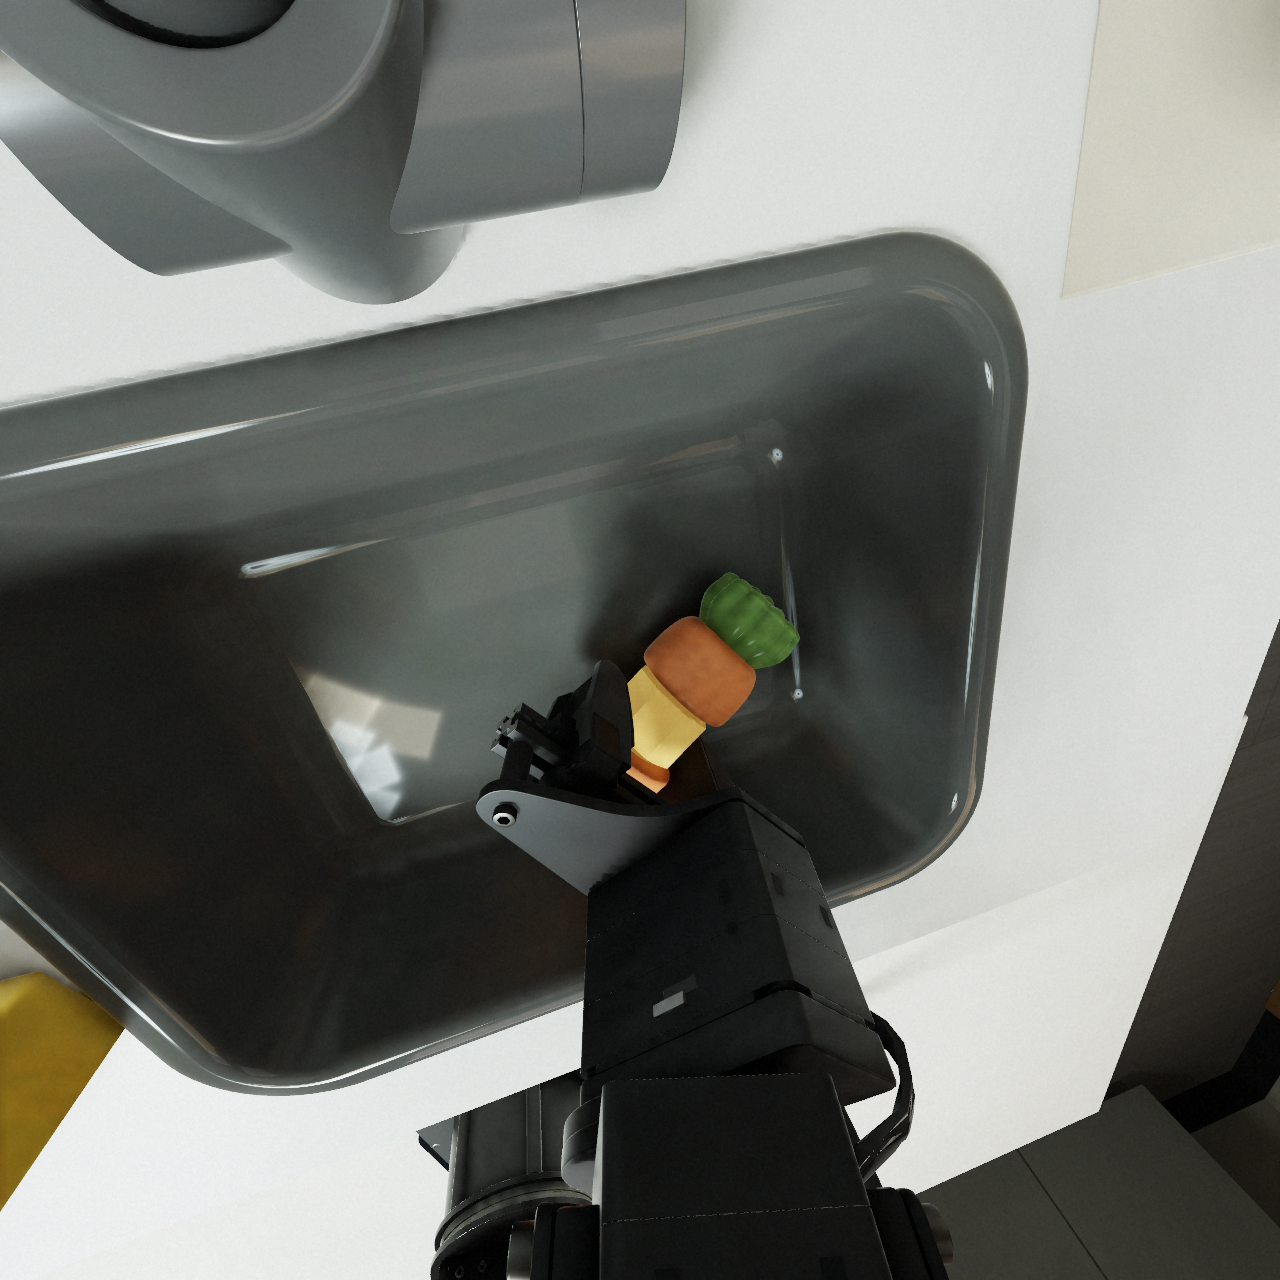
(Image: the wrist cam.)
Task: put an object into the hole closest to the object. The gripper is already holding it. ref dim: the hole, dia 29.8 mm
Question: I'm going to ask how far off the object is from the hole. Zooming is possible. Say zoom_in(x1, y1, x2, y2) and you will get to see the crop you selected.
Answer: zoom_in(580, 630, 720, 770)
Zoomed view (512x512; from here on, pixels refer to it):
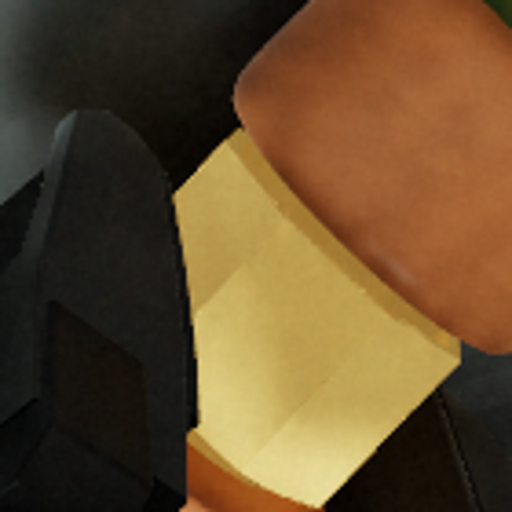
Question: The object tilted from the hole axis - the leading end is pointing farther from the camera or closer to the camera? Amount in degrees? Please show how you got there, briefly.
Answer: Leading end at (346, 238)
10 mm back along its center line: (273, 316)
If it were straight, that would be at (273, 315)
The difference has a component of 0.2 px closer to the camera
At about 2.4 px/mm, that's 0.2 / 2.4 = 0.1 mm
Its rear end leans asin(0.1 / 10) = 1° that way, so its leading end points farther from the camera
Answer: farther, 1 degree
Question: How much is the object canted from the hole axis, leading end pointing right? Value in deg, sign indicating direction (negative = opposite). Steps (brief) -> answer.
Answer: Leading end at (346, 238)
10 mm back along its center line: (273, 316)
If it were straight, that would be at (273, 315)
The difference has a component of 1.0 px right
At about 10.84 px/mm, that's 1.0 / 10.84 = 0.1 mm
Its rear end leans asin(0.1 / 10) = 1° that way, so its leading end points left
Answer: -1
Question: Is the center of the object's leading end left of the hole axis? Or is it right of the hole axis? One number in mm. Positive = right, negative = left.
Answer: -0.3
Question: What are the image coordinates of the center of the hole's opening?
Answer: (363, 225)
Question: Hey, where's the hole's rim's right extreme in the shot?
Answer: (483, 340)
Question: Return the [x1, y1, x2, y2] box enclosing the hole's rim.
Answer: [242, 113, 480, 341]
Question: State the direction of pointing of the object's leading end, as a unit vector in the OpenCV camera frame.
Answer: [0.67, -0.74, -0.12]
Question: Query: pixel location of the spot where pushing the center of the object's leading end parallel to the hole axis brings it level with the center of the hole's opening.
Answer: (358, 225)
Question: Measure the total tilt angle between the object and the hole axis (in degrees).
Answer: 1 degree
